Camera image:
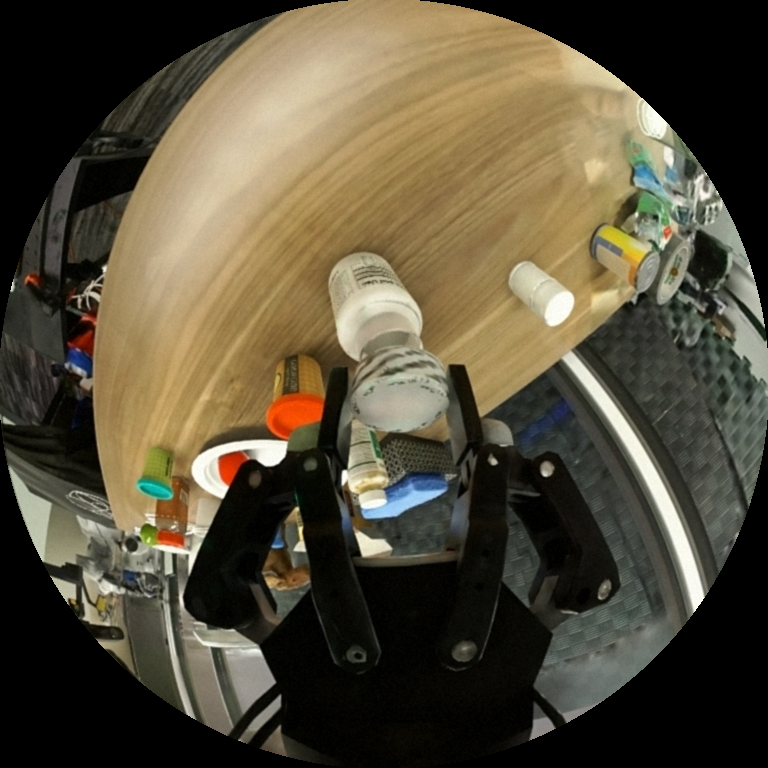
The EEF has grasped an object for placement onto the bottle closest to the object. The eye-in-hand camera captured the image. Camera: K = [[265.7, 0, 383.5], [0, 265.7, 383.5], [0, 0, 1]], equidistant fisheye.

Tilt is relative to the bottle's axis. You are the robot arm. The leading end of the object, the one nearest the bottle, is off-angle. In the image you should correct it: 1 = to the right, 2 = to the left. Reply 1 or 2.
2
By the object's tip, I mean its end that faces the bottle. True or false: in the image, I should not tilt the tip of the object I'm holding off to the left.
False
